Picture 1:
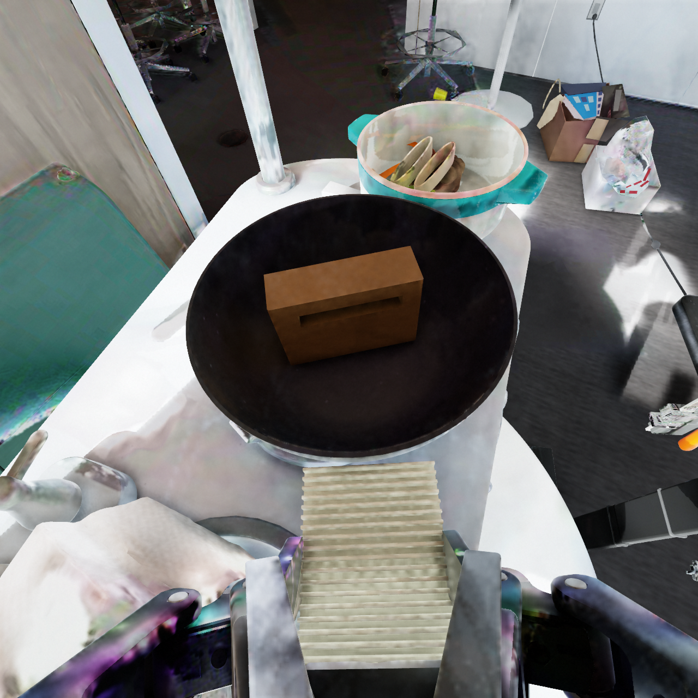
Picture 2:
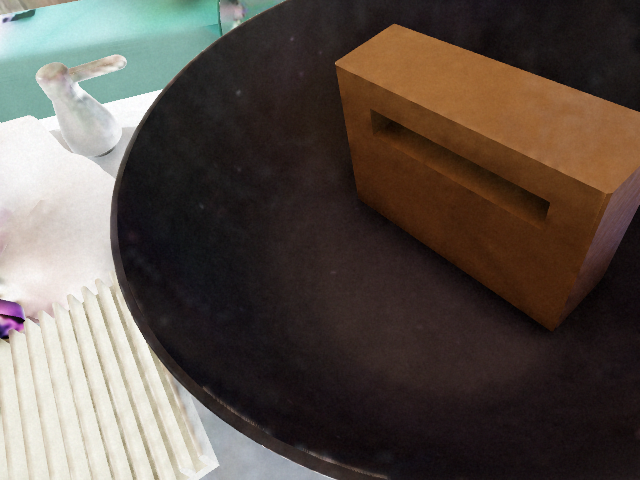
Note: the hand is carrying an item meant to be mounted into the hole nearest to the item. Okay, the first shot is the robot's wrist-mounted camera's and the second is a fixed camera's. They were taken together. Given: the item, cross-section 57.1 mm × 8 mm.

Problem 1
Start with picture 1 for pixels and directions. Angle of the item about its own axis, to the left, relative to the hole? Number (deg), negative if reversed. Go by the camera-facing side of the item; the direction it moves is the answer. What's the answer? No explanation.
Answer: 1
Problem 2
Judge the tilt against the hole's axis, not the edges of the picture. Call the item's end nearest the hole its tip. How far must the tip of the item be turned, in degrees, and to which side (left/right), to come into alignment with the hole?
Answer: 9 degrees, left
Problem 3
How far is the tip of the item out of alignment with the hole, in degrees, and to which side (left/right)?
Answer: 9 degrees, right
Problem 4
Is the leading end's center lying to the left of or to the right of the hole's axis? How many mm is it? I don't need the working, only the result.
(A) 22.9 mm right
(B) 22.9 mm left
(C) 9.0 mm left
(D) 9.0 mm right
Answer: C
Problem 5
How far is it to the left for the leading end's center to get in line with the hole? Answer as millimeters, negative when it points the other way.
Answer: -9.0
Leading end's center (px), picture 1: (368, 466)
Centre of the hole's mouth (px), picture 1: (351, 311)
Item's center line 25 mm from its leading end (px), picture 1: (371, 529)
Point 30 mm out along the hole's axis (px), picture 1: (362, 356)
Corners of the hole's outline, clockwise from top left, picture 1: (297, 316), (402, 295), (401, 307), (301, 327)
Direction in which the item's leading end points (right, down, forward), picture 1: [-0.03, -0.85, 0.52]
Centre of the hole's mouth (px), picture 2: (447, 163)
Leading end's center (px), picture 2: (166, 349)
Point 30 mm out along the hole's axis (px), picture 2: (369, 227)
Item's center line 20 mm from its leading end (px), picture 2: (84, 399)
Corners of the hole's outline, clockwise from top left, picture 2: (369, 108), (550, 202), (542, 230), (373, 135)
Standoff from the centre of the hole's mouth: 86.1 mm
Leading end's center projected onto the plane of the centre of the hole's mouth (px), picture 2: (422, 148)
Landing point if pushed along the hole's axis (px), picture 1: (335, 314)
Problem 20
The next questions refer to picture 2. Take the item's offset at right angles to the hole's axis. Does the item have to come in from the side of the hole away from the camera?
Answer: Yes
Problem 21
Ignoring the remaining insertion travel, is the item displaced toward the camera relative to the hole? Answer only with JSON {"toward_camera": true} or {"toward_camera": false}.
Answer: {"toward_camera": false}
